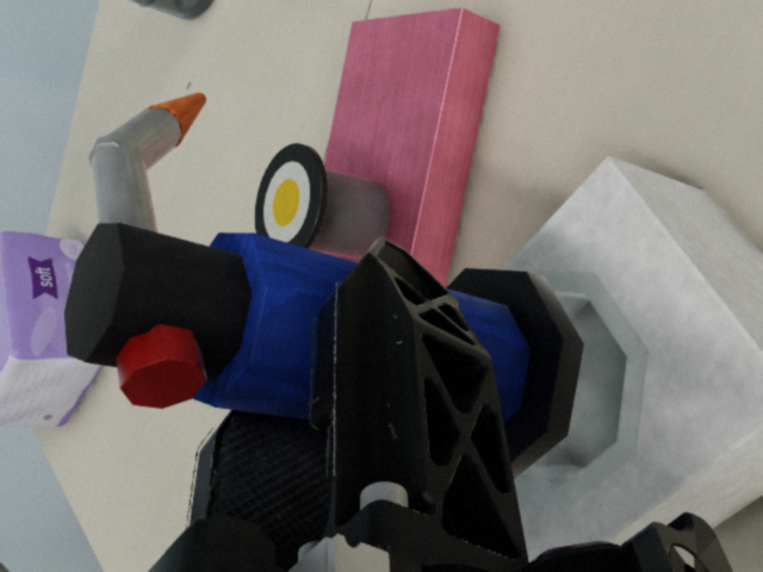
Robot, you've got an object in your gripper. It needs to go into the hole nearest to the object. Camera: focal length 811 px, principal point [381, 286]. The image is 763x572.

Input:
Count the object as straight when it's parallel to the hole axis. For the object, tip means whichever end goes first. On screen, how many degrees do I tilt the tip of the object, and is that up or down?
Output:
5.3°, up
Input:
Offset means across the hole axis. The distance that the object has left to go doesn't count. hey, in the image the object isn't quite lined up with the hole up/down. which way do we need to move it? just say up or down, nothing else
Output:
down
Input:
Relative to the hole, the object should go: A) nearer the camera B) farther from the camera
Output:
B
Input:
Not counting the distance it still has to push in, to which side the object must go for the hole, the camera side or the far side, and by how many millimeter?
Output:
To the far side, 11 mm.
